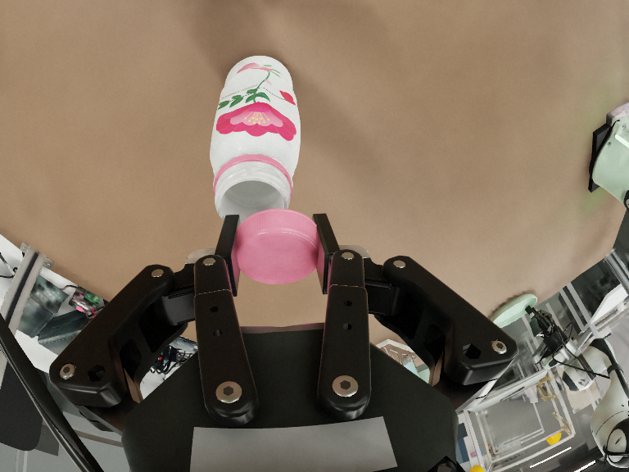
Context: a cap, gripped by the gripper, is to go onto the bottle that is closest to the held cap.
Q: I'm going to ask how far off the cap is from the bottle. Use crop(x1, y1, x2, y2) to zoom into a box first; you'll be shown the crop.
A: crop(160, 170, 340, 350)
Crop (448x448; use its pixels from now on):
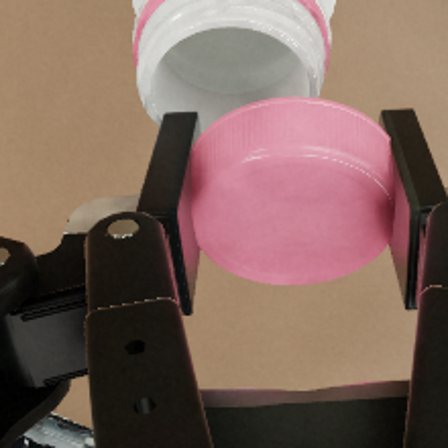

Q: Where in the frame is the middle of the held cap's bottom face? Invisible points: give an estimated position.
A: (292, 178)

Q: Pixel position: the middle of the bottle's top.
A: (230, 92)

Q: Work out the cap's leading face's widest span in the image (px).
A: 214 px

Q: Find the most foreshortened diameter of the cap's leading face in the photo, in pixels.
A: 148 px

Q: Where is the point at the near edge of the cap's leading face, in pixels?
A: (293, 95)

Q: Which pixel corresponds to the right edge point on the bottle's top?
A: (320, 90)

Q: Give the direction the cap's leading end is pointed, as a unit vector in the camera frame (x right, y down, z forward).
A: [-0.12, -0.71, 0.69]

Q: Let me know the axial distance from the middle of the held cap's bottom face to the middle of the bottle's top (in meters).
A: 0.0130 m

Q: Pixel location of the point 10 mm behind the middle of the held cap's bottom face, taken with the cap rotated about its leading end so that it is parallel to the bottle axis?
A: (295, 218)

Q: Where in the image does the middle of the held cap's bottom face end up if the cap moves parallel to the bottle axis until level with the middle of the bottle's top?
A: (289, 131)

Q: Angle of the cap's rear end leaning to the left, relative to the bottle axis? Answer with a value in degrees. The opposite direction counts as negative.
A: +1

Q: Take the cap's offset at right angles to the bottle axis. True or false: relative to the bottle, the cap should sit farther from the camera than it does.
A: False

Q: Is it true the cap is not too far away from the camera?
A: No
